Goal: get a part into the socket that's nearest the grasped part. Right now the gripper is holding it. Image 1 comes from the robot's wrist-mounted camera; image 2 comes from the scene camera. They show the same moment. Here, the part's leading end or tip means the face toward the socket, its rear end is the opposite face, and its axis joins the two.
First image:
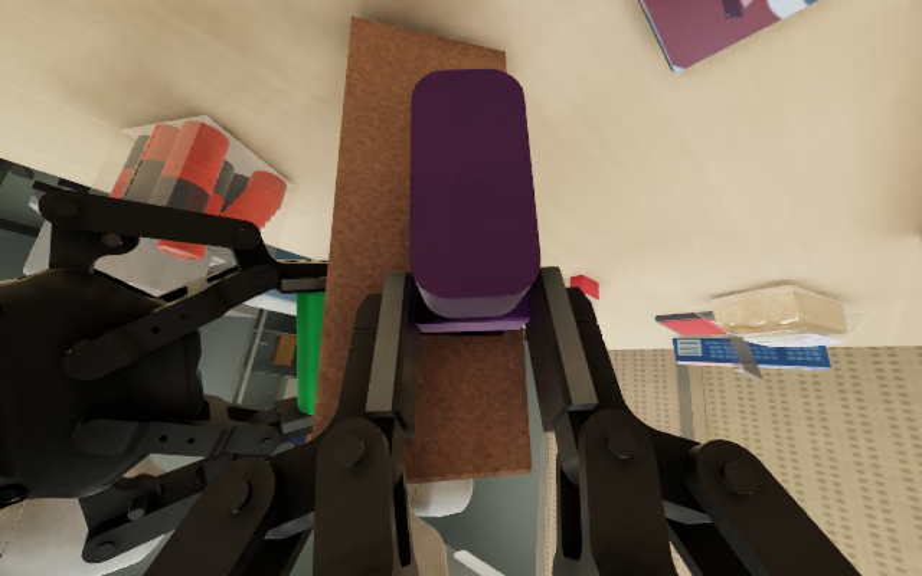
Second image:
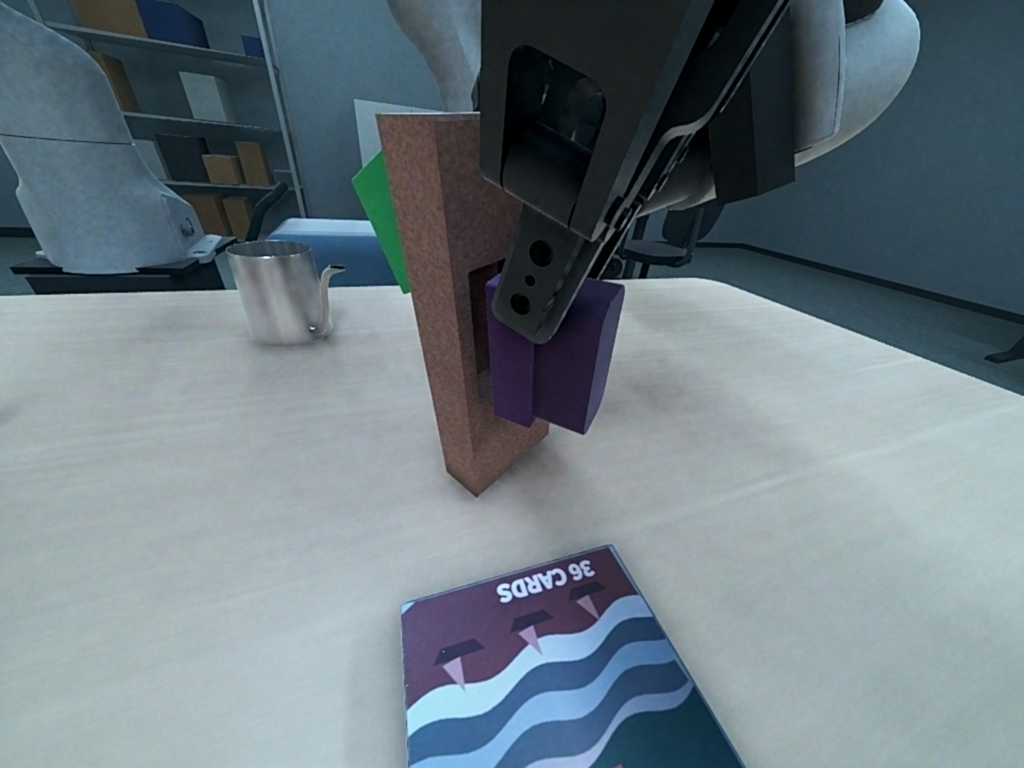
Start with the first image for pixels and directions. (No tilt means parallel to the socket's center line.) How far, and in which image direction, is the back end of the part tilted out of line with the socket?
14° to the left

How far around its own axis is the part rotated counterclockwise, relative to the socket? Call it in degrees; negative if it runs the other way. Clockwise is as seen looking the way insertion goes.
1

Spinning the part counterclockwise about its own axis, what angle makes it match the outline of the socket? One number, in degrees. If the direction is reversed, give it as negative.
-1

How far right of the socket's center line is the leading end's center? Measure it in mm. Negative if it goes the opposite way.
2.3

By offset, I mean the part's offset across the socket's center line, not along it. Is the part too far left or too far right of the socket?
right
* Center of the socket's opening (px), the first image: (457, 247)
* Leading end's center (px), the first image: (467, 241)
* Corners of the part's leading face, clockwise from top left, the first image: (421, 165), (507, 162), (521, 329), (421, 332)
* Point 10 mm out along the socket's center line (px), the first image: (463, 236)
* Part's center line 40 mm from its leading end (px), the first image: (471, 172)
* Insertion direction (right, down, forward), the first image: [-0.24, 0.26, 0.94]
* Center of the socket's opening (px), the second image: (502, 332)
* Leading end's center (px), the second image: (509, 339)
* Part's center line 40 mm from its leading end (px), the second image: (601, 366)
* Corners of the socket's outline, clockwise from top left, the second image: (467, 272), (528, 249), (525, 373), (479, 405)
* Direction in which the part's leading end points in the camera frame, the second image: [-0.88, -0.30, 0.38]
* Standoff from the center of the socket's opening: 6.3 mm
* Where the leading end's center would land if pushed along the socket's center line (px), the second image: (498, 334)
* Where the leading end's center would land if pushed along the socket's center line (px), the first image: (463, 248)

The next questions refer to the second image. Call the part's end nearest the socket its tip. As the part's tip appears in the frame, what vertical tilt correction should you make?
Tip tilted up

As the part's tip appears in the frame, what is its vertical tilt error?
Tip tilted down
